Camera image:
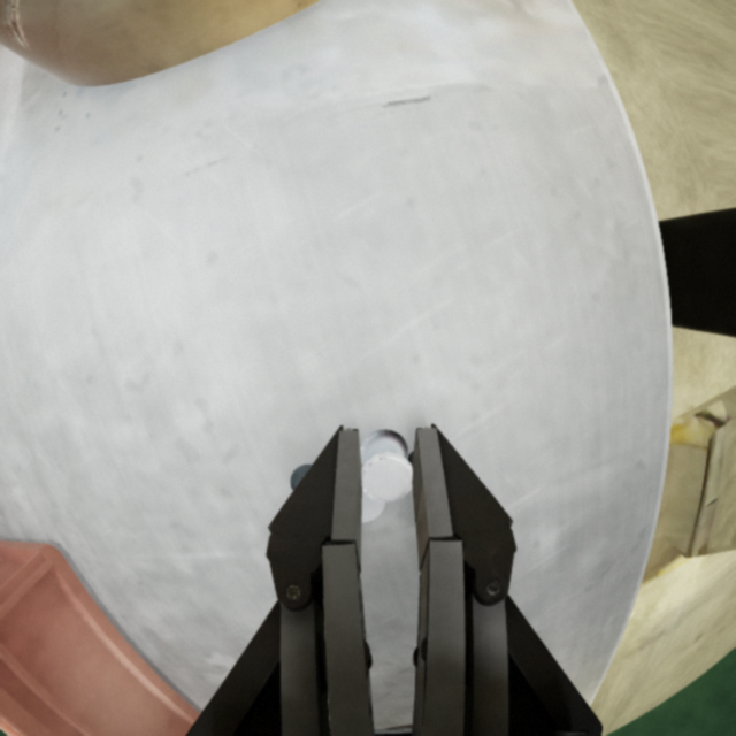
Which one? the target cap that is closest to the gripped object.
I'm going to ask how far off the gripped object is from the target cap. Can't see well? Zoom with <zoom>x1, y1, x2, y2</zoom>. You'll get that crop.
<zoom>330, 400, 450, 520</zoom>
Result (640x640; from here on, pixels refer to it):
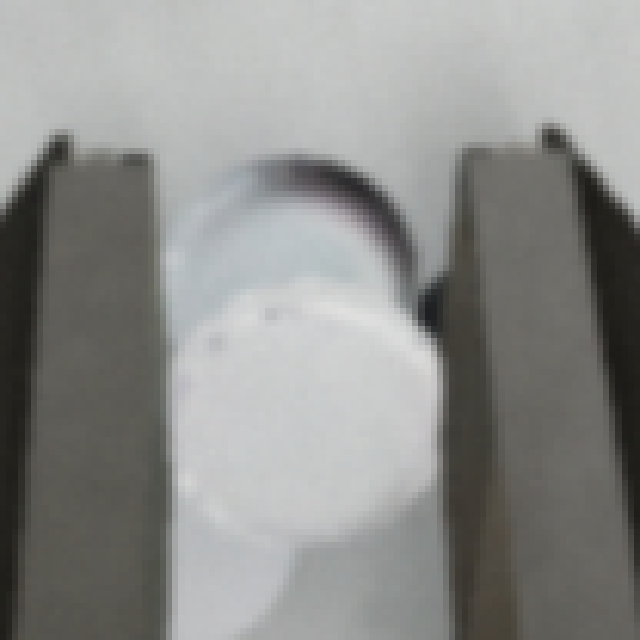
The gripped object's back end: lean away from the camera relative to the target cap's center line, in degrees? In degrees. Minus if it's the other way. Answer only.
0
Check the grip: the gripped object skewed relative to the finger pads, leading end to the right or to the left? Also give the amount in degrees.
Unclear from this view: probably between 20° left and 15° right. A closer look or another angle would help.
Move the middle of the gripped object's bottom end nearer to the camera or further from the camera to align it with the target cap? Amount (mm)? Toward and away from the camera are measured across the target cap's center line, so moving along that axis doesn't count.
Nearer, 2 mm
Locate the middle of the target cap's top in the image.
(290, 290)
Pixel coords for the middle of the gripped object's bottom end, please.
(305, 409)
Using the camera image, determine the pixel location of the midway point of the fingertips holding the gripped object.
(308, 311)
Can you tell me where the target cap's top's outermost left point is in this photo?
(158, 309)
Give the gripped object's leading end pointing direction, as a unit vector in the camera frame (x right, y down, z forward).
[-0.03, -0.19, 0.98]
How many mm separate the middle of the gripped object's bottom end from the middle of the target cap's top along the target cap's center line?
15 mm
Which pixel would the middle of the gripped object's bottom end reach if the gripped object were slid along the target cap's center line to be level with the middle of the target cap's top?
(292, 315)
